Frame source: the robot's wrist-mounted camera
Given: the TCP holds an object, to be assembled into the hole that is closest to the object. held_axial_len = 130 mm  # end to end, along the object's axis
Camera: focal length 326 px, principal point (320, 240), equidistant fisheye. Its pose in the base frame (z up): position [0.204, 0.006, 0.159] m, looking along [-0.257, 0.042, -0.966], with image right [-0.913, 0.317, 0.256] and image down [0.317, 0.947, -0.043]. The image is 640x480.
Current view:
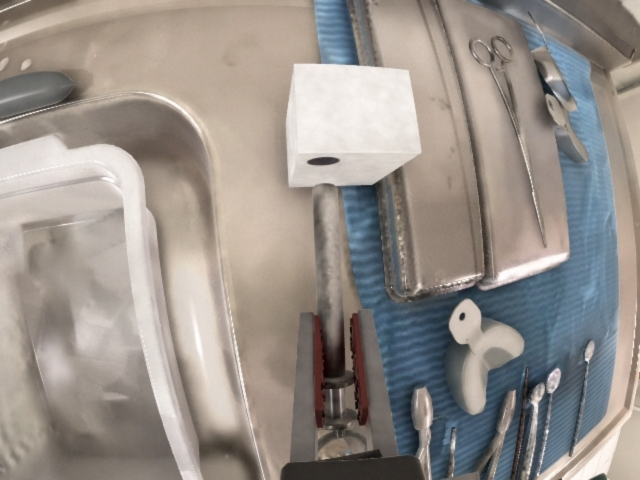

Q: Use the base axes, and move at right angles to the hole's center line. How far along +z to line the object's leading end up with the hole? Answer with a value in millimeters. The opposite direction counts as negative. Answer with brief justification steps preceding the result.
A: Move right ≈ 0.2 mm, along [-0.93, 0.25, 0.28]
Move farther from the camera ≈ -8.2 mm, along [-0.27, 0.07, -0.96]
z: 0.2 × 0.28 + -8.2 × -0.96 = 7.9 mm
So: +7.9

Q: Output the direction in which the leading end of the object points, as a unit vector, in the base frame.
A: [-0.29, -0.95, -0.08]

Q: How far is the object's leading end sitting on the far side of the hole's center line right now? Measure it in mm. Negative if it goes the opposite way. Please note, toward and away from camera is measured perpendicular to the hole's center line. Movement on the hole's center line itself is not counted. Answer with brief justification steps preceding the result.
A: Leading end at (324, 185), hole at (323, 161)
Gap along the axis ≈ 7.6 mm
Pushed straight in, it lands at (323, 166)
Its miss has a component of 5.4 px farther from the camera
Scale that way ≈ 0.65 px/mm
Offset = 5.4 / 0.65 = 8.3 mm
So: +8.3

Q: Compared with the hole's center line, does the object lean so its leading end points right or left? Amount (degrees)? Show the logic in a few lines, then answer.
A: Leading end at (324, 185)
50 mm back along its center line: (331, 312)
If it were straight, that would be at (332, 310)
The difference has a component of 1.0 px left
At about 2.57 px/mm, that's 1.0 / 2.57 = 0.4 mm
Its rear end leans asin(0.4 / 50) = 0° that way
So: 0°

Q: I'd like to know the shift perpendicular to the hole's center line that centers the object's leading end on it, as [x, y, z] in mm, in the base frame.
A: [2.1, -0.6, 8.0]

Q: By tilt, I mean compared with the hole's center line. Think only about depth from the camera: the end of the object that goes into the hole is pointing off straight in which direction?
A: Away from the camera

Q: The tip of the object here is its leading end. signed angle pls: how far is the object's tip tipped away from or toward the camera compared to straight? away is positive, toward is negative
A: +5°

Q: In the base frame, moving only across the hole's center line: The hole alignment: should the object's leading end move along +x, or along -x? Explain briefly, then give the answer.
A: Move right ≈ 0.2 mm, along [-0.93, 0.25, 0.28]
Move farther from the camera ≈ -8.2 mm, along [-0.27, 0.07, -0.96]
x: 0.2 × -0.93 + -8.2 × -0.27 = 2.0 mm
So: +x
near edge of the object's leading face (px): (324, 181)
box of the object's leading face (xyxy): [312, 181, 336, 188]
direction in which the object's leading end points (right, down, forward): [-0.06, -0.99, 0.11]
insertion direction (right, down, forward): [-0.07, -1.00, 0.03]
